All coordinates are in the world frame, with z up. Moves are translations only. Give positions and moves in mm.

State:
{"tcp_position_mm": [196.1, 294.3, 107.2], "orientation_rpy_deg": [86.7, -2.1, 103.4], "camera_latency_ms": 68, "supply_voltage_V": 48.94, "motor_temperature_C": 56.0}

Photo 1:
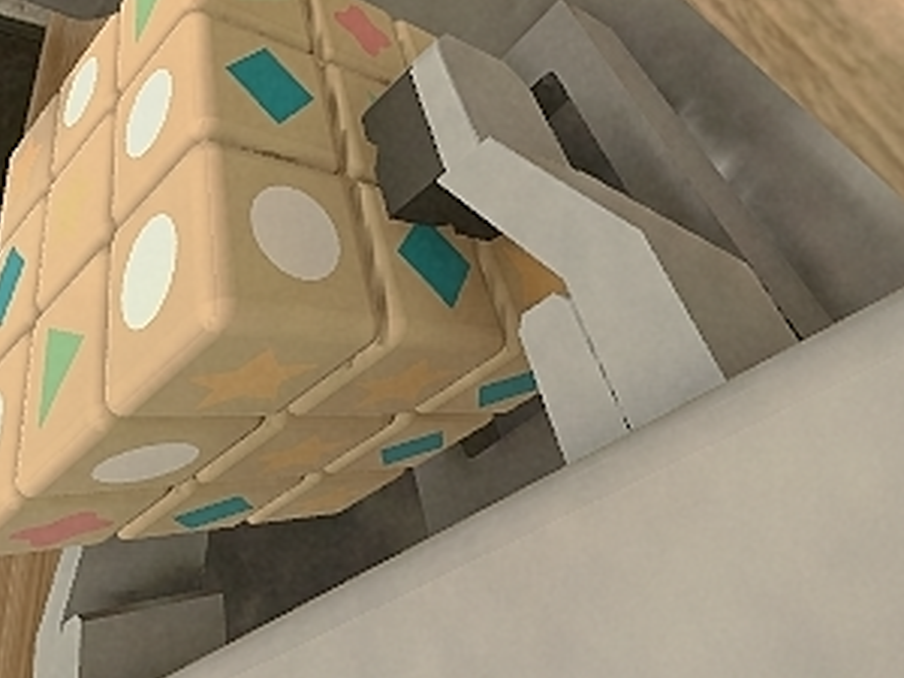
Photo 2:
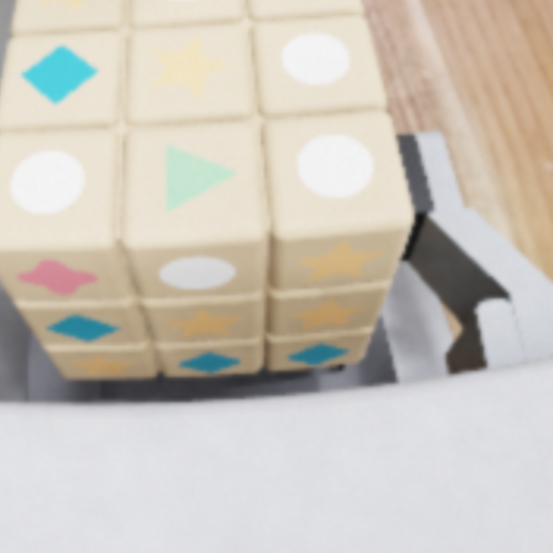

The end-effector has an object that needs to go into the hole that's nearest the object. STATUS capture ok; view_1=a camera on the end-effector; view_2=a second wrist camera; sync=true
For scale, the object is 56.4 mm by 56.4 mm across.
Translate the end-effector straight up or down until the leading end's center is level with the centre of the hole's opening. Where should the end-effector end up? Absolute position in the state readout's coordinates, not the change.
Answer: [196.1, 294.3, 72.5]
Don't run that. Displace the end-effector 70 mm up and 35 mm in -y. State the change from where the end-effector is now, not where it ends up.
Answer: [0.0, -35.0, 70.0]
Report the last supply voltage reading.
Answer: 48.94 V
